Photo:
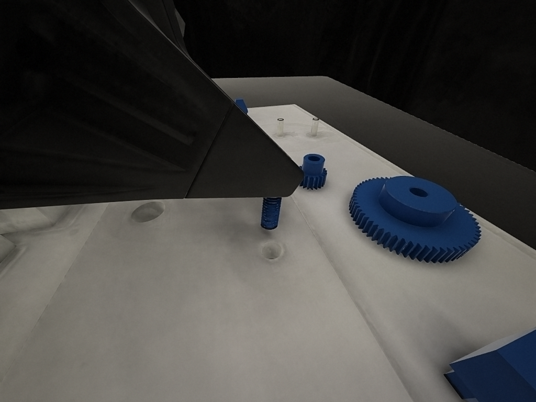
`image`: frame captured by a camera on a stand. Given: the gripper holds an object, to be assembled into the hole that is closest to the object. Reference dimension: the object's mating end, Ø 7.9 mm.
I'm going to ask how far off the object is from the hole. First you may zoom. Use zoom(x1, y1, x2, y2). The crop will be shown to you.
zoom(230, 190, 340, 300)
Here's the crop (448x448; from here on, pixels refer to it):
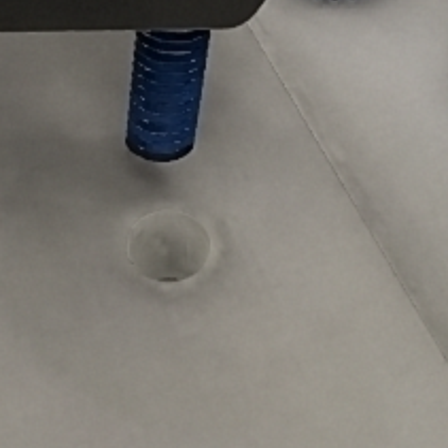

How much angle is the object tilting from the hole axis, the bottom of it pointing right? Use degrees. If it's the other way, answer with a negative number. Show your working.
Bottom at [159, 141]
10 mm back along its center line: [168, 66]
If it were straight, that would be at [158, 76]
The difference has a component of 10.1 px right
At about 9.34 px/mm, that's 10.1 / 9.34 = 1.1 mm
Its top leans asin(1.1 / 10) = 6° that way, so its bottom points left
Answer: -6

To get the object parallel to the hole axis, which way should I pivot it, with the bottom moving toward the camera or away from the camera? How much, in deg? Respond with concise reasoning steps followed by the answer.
If it were straight, the object would be seen about 42° from end-on
It's seen about 53° from end-on
Its top leans 53 - 42 = 11° away from the camera, so its bottom points toward the camera
Answer: away, 11 degrees

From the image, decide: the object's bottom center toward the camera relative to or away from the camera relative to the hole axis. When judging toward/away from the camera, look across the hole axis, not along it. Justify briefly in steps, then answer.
Bottom at [159, 141], hole at [168, 244]
Gap along the axis ≈ 5.8 mm
Pushed straight in, it lands at [160, 174]
Its miss has a component of 69.4 px away from the camera
Scale that way ≈ 7.11 px/mm
Offset = 69.4 / 7.11 = 9.8 mm
Answer: away

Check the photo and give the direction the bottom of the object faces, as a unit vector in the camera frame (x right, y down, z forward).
[-0.09, 0.86, 0.49]

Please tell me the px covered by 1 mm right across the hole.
9.1

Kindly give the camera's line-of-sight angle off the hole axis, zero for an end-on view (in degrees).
35 degrees
